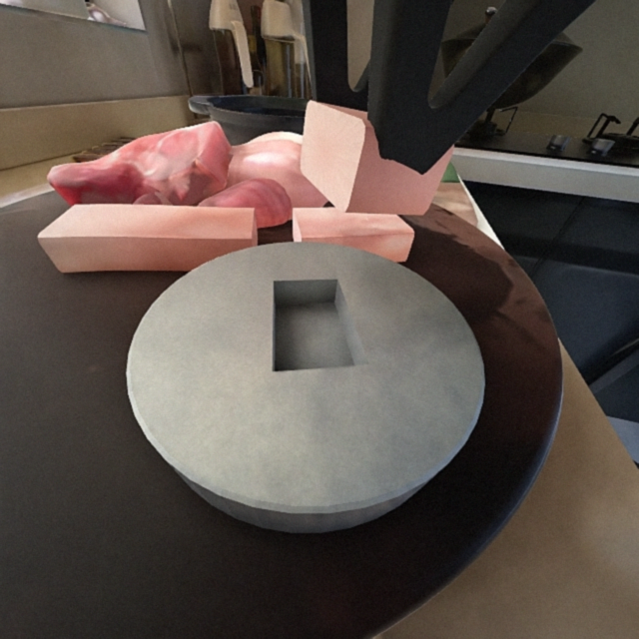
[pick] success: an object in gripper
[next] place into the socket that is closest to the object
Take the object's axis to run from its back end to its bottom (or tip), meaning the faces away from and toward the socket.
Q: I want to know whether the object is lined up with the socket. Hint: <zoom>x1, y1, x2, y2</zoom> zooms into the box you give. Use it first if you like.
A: <zoom>120, 60, 500, 440</zoom>
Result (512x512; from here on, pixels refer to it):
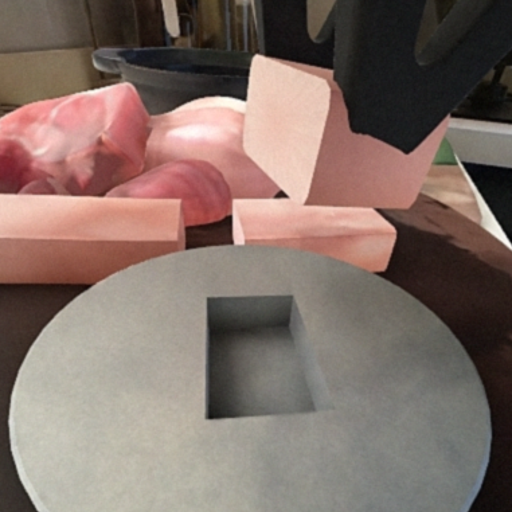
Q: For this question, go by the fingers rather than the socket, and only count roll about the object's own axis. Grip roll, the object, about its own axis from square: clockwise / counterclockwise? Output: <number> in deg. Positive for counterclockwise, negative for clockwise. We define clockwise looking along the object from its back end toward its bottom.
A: 1
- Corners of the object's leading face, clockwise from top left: [238, 148], [323, 157], [407, 213], [303, 210]
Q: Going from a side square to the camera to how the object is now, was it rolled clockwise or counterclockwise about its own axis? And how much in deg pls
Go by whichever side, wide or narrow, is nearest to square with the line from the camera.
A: Counterclockwise, 31°
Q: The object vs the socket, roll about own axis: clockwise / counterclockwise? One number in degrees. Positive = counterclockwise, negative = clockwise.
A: 13
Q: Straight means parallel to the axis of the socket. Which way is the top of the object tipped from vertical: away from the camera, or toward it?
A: away
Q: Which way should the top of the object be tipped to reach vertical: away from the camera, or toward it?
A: toward
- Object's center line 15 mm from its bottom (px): [334, 100]
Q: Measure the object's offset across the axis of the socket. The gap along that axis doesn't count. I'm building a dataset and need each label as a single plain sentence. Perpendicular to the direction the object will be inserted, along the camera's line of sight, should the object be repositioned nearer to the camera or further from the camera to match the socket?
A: It should be repositioned nearer to the camera.
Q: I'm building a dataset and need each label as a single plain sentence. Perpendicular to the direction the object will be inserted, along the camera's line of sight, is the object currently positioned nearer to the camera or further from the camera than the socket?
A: It is positioned further from the camera.
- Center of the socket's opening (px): [259, 345]
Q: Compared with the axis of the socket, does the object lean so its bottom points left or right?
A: Left
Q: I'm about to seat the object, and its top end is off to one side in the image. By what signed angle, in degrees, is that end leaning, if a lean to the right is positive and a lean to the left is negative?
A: 6°
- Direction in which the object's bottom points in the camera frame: [-0.17, 0.74, 0.65]
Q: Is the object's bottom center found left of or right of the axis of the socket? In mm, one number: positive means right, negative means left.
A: 8.6
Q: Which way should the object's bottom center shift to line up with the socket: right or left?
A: Left
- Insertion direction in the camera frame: [-0.06, 0.73, 0.68]
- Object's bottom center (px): [315, 178]
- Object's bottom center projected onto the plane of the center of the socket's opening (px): [299, 287]
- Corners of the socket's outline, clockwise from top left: [203, 297], [296, 294], [335, 410], [205, 420]
